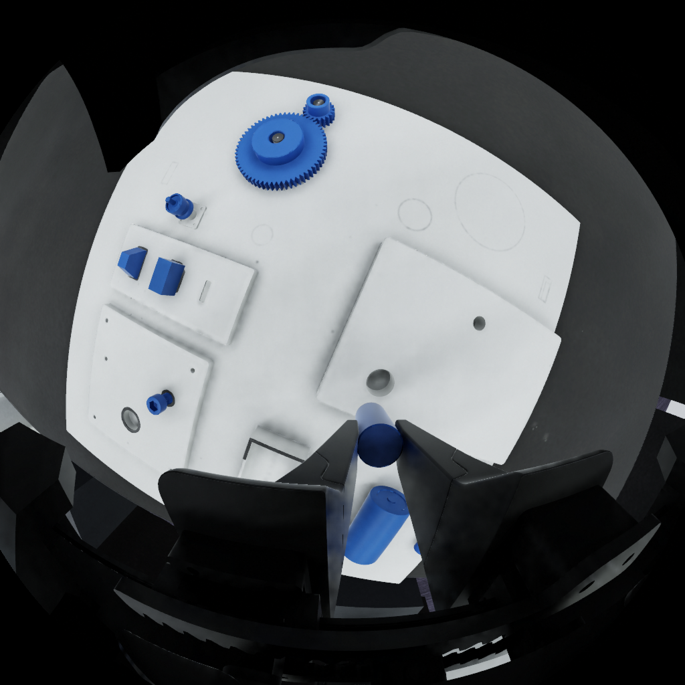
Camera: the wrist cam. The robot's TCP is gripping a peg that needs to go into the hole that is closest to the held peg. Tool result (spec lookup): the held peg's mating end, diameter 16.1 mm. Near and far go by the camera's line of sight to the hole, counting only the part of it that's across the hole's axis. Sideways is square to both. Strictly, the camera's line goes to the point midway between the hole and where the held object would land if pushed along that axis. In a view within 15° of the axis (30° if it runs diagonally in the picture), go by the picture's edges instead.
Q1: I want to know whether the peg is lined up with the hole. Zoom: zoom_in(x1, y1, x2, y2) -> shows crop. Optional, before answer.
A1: zoom_in(270, 320, 460, 510)
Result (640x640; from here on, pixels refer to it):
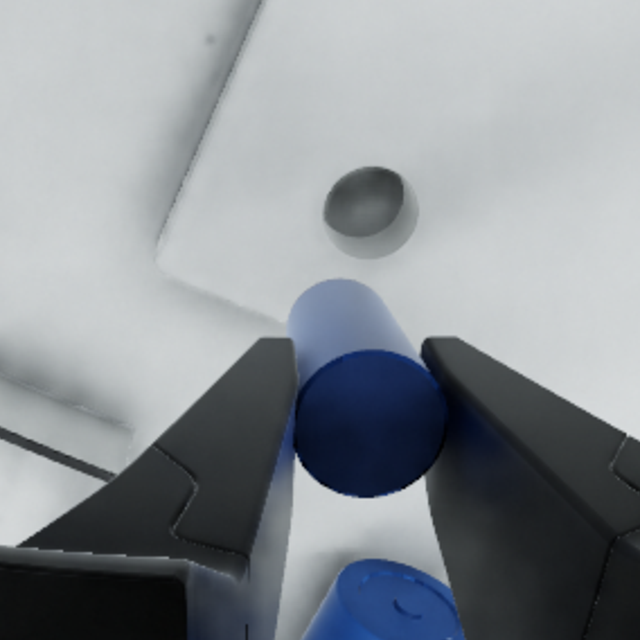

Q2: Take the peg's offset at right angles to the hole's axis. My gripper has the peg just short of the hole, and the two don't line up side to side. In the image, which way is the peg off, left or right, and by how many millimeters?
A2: Left, 12.2 mm

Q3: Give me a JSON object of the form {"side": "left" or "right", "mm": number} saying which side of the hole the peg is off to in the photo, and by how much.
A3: {"side": "left", "mm": 12.2}

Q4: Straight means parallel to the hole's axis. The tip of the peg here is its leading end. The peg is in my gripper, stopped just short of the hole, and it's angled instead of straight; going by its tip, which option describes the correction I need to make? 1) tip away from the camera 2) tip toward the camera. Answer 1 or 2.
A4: 2

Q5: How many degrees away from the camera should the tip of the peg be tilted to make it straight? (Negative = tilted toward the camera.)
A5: -11°

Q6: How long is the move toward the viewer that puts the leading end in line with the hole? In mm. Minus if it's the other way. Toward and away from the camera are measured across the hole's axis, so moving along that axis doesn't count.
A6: 7.3

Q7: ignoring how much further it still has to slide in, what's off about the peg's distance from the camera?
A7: it's too far

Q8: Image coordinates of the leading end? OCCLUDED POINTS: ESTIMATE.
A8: (338, 329)

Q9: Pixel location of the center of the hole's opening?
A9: (371, 213)

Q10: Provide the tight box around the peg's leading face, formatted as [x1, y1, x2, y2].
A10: [286, 277, 390, 379]

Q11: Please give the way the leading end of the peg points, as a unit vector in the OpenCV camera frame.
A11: [0.03, 0.07, 1.00]

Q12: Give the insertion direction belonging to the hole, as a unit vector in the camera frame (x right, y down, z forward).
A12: [-0.02, -0.11, 0.99]

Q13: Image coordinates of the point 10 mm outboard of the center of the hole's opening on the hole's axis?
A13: (380, 229)

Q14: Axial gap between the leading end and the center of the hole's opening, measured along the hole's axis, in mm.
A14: 24.9 mm

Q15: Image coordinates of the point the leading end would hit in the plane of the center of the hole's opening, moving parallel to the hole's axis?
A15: (322, 277)

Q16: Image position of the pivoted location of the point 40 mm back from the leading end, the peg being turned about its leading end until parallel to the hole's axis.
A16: (378, 458)
